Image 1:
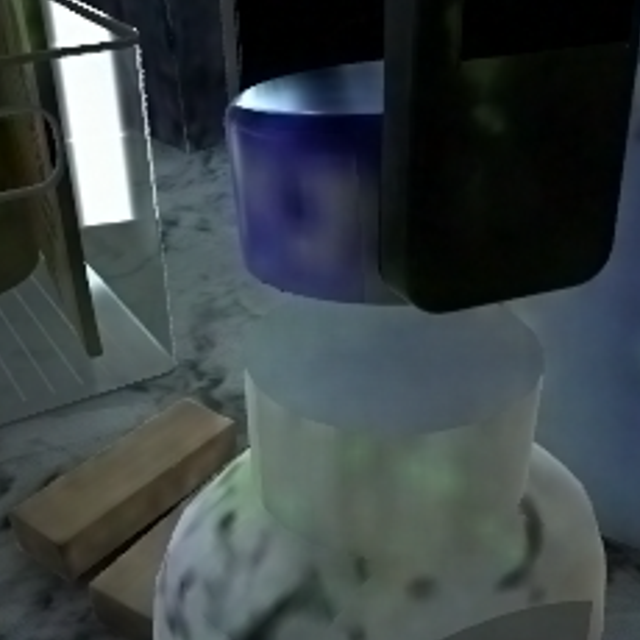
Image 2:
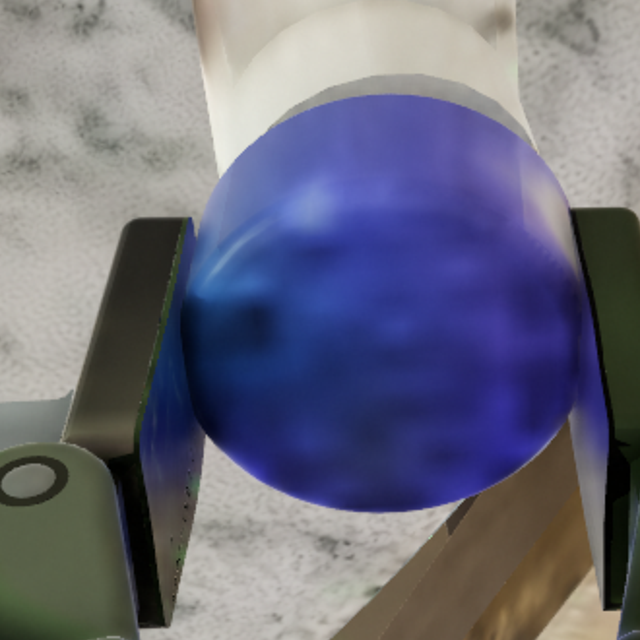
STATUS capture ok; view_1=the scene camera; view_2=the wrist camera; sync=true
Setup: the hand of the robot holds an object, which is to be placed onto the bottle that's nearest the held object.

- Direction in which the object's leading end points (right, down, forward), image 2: [-0.02, -0.59, 0.81]
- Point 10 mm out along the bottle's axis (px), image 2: (399, 272)
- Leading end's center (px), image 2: (386, 262)
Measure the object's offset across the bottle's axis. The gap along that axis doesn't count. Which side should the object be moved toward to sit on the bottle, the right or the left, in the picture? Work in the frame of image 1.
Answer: left
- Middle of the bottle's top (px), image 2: (387, 220)
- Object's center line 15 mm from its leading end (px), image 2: (386, 354)
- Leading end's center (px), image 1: (413, 241)
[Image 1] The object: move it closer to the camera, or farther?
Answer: Closer
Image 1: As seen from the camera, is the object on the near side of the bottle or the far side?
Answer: far
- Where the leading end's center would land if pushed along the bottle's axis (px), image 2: (372, 197)
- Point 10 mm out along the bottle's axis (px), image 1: (394, 270)
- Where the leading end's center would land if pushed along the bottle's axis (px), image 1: (408, 334)
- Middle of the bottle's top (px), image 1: (391, 345)
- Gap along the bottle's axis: 12 mm
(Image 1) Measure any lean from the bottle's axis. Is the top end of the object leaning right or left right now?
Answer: Left
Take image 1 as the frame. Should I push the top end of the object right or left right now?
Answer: Right
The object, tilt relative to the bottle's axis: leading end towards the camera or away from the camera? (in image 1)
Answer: Towards
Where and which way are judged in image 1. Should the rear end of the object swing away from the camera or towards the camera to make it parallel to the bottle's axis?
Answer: Towards
